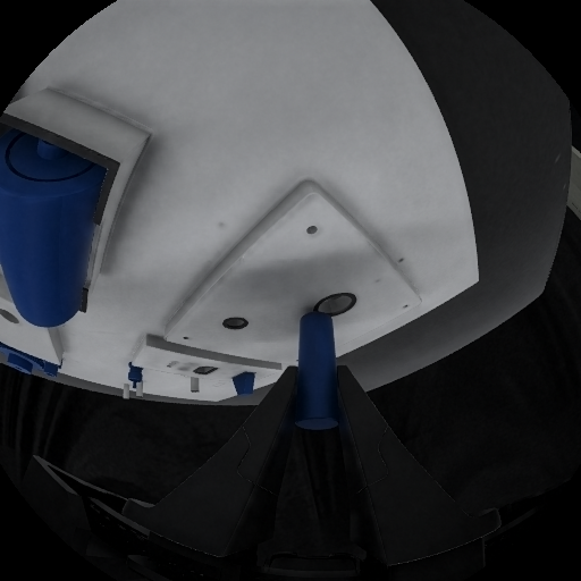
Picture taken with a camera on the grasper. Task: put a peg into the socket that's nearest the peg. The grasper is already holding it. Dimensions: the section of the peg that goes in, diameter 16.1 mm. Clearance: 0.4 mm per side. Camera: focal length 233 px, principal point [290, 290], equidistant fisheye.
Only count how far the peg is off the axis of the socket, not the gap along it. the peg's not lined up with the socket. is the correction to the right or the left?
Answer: to the right

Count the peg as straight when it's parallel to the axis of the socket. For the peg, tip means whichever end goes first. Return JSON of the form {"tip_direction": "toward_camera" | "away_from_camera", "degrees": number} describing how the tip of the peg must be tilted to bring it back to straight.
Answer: {"tip_direction": "toward_camera", "degrees": 17}

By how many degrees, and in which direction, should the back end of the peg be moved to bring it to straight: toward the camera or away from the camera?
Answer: 17°, away from the camera

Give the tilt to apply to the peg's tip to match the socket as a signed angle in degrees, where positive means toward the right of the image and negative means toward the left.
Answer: -8°

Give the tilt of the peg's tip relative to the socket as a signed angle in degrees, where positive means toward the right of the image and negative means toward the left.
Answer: +8°
